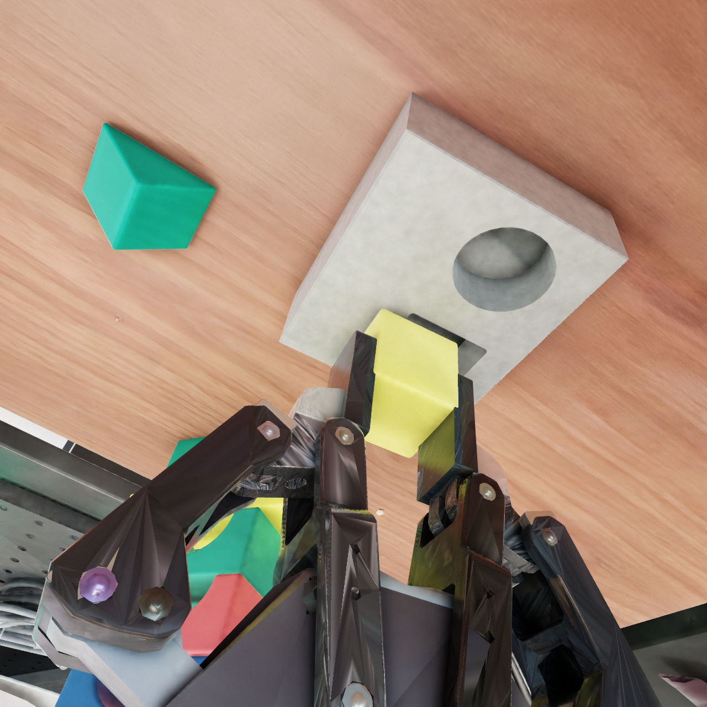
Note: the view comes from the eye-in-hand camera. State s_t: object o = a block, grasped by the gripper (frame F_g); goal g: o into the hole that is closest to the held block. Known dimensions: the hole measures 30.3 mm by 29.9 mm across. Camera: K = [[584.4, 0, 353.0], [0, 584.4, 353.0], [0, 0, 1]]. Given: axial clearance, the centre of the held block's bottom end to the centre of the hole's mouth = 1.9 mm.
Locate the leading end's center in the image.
(398, 352)
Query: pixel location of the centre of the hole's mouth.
(425, 359)
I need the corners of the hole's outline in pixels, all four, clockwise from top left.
(411, 311), (488, 350), (438, 401), (366, 368)
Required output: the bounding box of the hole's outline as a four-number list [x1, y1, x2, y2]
[366, 311, 488, 401]
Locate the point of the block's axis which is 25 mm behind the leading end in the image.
(393, 407)
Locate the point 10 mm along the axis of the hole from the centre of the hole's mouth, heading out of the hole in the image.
(424, 380)
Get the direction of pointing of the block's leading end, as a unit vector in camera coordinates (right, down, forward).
[0.12, -0.68, 0.73]
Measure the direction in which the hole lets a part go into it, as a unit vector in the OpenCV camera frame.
[0.13, -0.67, 0.73]
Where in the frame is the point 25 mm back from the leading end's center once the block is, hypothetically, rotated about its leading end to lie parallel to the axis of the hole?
(392, 407)
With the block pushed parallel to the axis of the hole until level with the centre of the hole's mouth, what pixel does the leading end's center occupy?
(398, 348)
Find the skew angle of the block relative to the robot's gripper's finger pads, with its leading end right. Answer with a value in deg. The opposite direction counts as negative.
1
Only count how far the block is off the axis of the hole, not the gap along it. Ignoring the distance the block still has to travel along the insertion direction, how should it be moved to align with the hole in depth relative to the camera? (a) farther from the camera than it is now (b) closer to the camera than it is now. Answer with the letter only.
a
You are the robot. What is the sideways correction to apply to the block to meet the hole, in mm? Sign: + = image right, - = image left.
+9.3 mm
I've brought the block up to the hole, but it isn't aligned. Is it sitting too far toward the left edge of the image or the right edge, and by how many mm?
The left edge, 9.3 mm
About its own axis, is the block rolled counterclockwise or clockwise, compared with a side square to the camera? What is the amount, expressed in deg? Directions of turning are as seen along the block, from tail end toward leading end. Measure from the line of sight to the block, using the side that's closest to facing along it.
Clockwise, 26°
